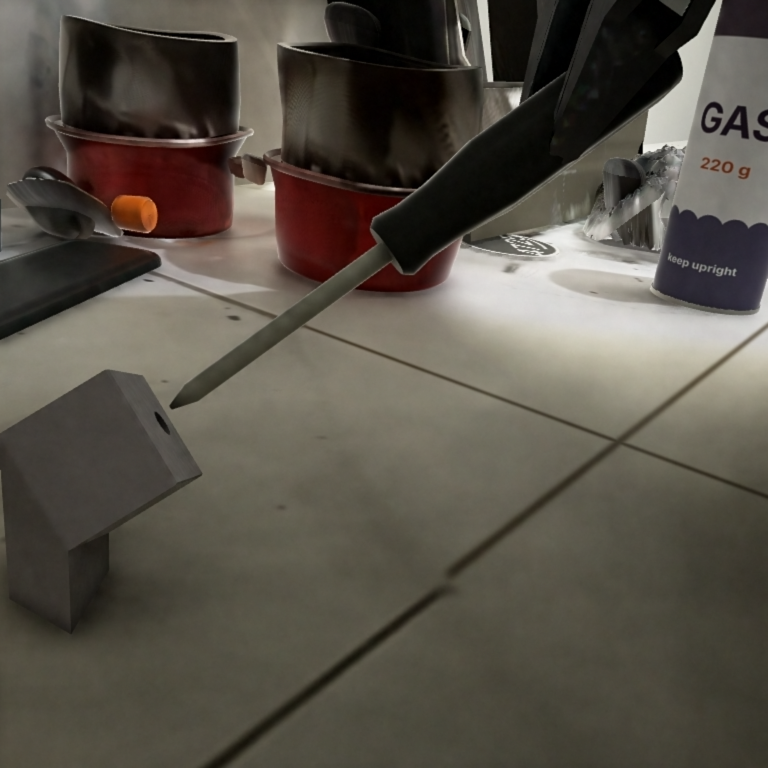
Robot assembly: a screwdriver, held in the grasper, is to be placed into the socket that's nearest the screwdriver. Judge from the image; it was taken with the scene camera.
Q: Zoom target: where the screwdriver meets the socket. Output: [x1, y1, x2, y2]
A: [120, 320, 310, 510]
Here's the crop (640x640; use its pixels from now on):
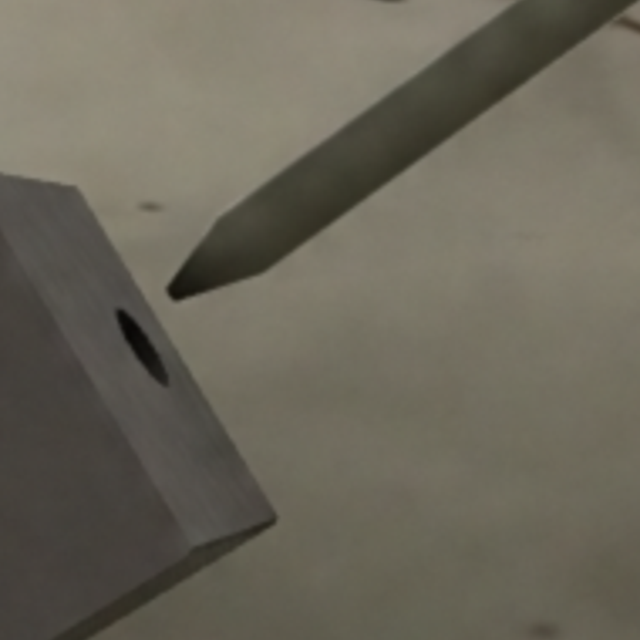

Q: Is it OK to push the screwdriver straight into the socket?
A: Not yet. Tilt the screwdriver's tail end 5 degrees toward the bottom of the picture, pivoting on its leading end. Move the screwdriver 0.2 cm toward the bottom of the picture and 0.2 cm to the near side. Then push it straight in.
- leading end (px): (170, 295)
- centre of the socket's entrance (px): (142, 347)
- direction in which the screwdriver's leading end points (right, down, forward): [-0.81, 0.59, -0.01]
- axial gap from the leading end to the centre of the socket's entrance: 0.3 cm
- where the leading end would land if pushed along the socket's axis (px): (132, 318)
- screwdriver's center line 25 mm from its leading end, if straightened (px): (484, 104)
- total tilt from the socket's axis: 5 degrees
